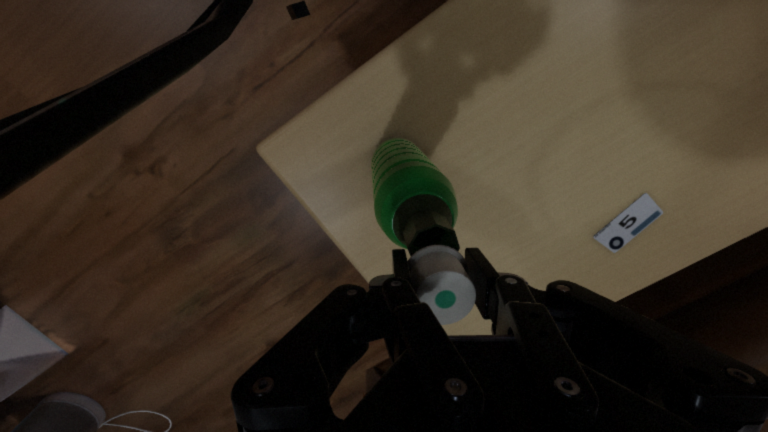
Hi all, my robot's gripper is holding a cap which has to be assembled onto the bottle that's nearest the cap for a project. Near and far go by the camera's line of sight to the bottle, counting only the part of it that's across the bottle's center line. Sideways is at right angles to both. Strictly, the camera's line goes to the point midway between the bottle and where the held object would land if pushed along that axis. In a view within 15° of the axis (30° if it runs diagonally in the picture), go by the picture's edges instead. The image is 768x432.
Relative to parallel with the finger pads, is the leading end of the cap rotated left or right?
left
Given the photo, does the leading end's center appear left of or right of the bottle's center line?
left
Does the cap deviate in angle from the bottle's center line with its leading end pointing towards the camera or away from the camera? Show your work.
If it were straight, the cap would be seen about 37° from end-on
It's seen about 32° from end-on
Its tail end leans 37 - 32 = 5° towards the camera, so its leading end points away from the camera
Answer: away
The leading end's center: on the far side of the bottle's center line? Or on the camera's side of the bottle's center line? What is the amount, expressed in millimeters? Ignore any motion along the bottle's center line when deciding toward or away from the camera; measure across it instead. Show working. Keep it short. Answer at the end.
Leading end at (435, 274), bottle at (433, 248)
Gap along the axis ≈ 5.6 mm
Pushed straight on, it lands at (432, 268)
Its miss has a component of 18.6 px away from the camera
Scale that way ≈ 1.51 px/mm
Offset = 18.6 / 1.51 = 12.3 mm
Answer: far side, 12.3 mm
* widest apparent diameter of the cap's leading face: 66 px
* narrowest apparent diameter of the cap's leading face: 57 px
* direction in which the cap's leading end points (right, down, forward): [-0.05, -0.32, 0.95]
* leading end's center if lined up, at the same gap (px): (436, 253)
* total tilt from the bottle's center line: 4°
